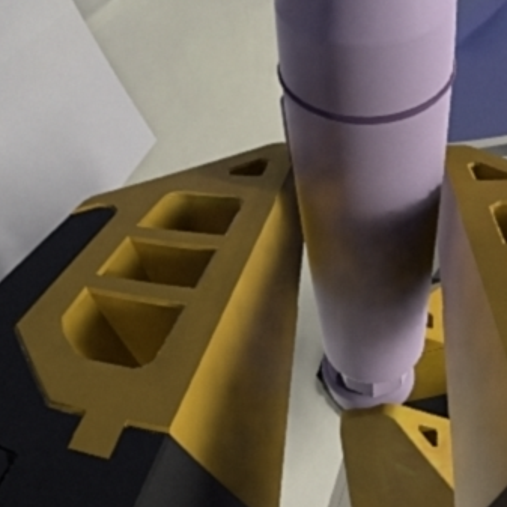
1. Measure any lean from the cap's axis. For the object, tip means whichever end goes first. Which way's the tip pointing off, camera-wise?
Away from the camera.

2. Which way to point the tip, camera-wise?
Toward the camera.

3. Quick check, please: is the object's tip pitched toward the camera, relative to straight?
No

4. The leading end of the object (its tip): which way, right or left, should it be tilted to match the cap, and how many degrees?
Right, 5°

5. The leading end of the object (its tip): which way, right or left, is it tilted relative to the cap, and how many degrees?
Left, 5°

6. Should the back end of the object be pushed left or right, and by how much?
Left, 5°

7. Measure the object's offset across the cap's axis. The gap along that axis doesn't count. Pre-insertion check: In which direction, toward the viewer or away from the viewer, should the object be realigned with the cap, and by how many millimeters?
Away from the viewer, 2.8 mm

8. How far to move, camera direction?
2.8 mm away from the camera.

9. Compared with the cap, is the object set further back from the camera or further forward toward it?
Further forward

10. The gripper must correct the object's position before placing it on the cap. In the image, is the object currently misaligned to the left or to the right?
To the right
